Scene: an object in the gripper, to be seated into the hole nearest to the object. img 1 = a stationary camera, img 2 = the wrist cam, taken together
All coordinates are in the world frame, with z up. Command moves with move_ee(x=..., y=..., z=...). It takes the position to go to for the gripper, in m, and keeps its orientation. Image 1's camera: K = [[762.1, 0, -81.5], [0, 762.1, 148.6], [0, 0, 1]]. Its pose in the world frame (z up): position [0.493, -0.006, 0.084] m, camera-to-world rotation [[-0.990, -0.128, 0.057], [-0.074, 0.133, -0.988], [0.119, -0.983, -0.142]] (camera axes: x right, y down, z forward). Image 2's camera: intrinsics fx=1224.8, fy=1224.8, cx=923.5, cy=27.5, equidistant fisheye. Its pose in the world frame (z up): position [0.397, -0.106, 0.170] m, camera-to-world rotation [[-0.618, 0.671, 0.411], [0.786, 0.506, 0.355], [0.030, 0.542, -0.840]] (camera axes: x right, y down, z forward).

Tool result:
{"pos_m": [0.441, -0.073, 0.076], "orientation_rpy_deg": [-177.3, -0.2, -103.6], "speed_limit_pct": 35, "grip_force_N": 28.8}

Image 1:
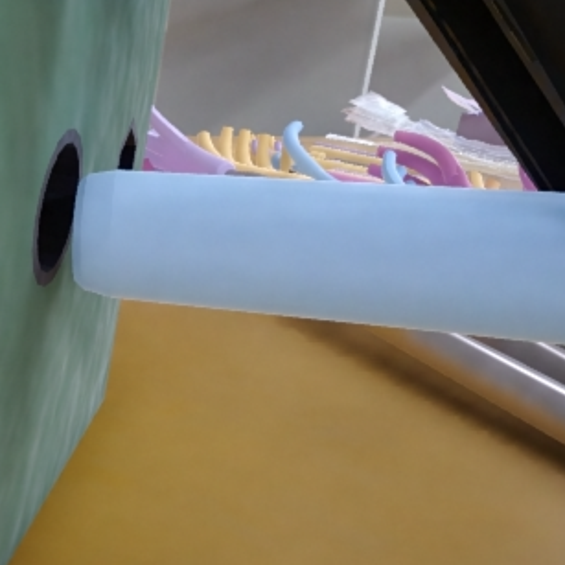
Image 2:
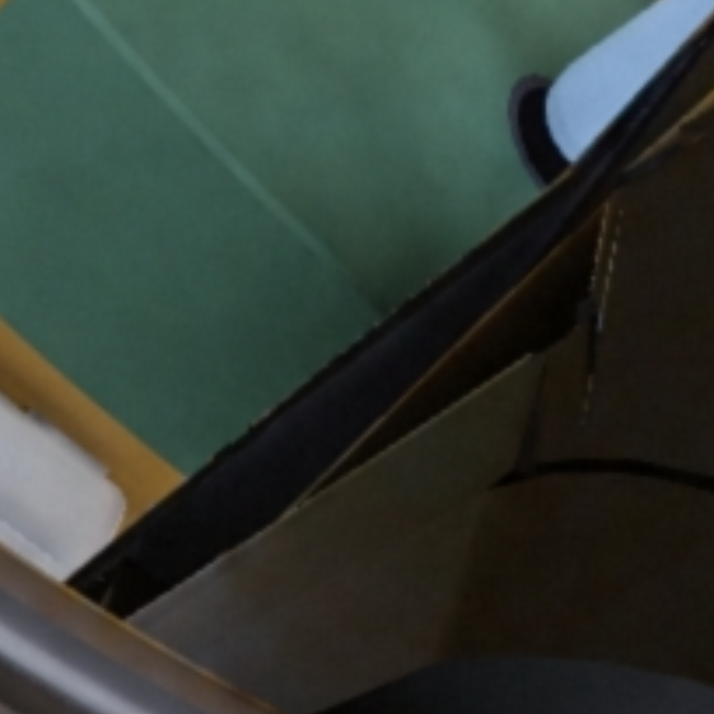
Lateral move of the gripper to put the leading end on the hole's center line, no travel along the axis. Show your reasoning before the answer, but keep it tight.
Now at [0.441, -0.073, 0.076]
Move by [0.000, 0.000, 0.002]
x: 0.441 + 0.000 = 0.441
y: -0.073 + 0.000 = -0.073
z: 0.076 + 0.002 = 0.078
Answer: move_ee(x=0.441, y=-0.073, z=0.078)
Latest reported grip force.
28.8 N
